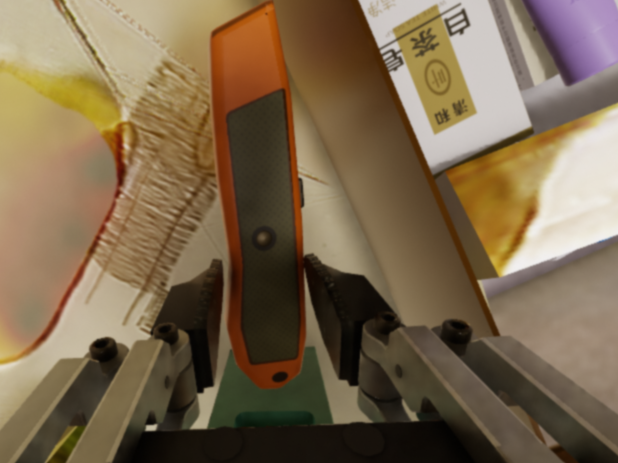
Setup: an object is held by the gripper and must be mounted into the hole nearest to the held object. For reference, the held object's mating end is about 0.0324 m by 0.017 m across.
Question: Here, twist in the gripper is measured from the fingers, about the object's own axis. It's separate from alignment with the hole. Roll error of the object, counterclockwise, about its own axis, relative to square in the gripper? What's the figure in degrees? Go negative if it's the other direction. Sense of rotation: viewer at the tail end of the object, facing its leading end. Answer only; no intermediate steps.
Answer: 10
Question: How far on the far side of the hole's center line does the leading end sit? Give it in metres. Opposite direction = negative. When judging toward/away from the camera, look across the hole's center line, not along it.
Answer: 0.0058
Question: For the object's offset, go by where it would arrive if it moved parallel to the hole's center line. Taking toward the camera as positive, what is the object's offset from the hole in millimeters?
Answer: -5.8 mm
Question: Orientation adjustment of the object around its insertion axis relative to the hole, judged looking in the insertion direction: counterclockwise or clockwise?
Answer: clockwise
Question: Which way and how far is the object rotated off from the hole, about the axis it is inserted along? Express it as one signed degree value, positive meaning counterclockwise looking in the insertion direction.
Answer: +15°
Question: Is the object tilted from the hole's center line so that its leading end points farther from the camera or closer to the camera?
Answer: Farther
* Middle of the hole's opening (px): (274,426)
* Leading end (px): (271,381)
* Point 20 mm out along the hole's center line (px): (271,387)
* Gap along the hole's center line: 0.0196 m
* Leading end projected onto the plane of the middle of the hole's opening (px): (274,418)
